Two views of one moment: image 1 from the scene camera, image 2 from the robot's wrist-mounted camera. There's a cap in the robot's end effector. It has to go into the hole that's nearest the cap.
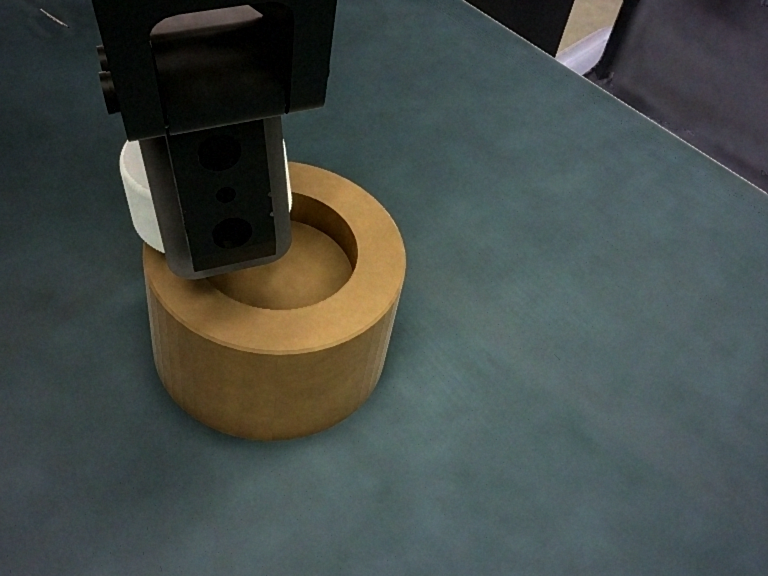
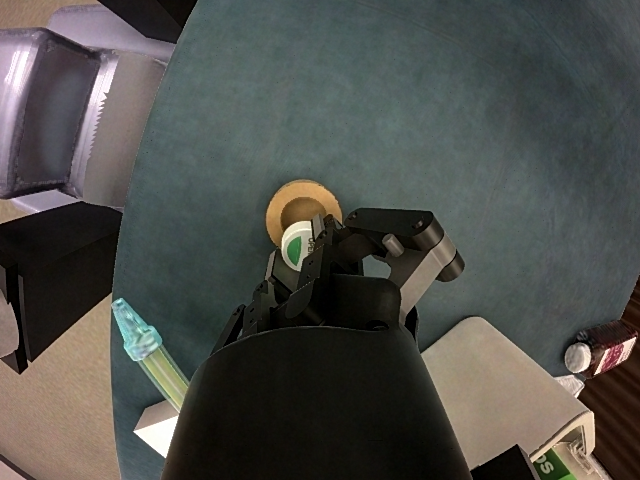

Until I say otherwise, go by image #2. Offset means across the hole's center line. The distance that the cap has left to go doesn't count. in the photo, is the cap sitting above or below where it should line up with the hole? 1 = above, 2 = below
2
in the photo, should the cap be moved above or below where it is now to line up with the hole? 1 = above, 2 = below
1
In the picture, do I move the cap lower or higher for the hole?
Move it higher in the picture.
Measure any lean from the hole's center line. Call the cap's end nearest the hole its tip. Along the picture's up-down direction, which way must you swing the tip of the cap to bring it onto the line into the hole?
Downward
